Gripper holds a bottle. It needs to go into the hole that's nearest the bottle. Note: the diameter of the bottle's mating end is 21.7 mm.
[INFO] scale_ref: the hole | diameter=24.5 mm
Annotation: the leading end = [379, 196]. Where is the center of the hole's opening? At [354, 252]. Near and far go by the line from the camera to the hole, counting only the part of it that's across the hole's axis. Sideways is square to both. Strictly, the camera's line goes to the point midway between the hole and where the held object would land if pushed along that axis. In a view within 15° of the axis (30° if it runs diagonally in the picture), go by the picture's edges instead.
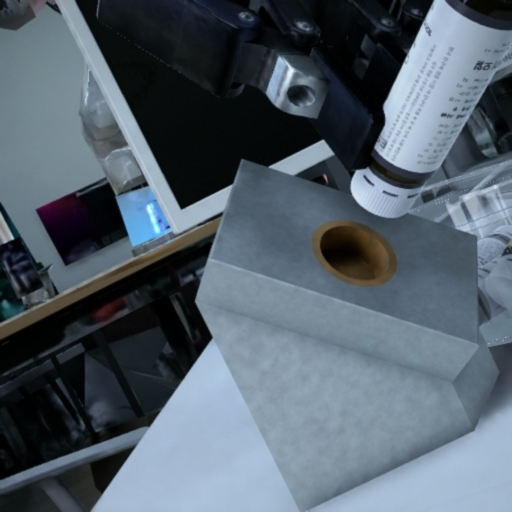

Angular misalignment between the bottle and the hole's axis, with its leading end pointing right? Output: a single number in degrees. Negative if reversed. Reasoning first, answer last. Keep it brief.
Leading end at [379, 196]
50 mm back along its center line: [445, 70]
If it were straight, that would be at [442, 69]
The difference has a component of 3.2 px right
At about 3.53 px/mm, that's 3.2 / 3.53 = 0.9 mm
Its back end leans asin(0.9 / 50) = 1° that way, so its leading end points left
Answer: -1
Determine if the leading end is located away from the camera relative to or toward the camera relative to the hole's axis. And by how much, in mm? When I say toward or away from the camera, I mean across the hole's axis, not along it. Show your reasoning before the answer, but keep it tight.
Leading end at [379, 196], hole at [354, 252]
Gap along the axis ≈ 18.3 mm
Pushed straight in, it lands at [361, 233]
Its miss has a component of 19.3 px away from the camera
Scale that way ≈ 1.93 px/mm
Offset = 19.3 / 1.93 = 10.0 mm
Answer: Away, 10.0 mm
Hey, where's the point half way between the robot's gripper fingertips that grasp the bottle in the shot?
[404, 140]
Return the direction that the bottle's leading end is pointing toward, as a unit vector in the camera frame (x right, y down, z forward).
[-0.26, 0.66, 0.70]
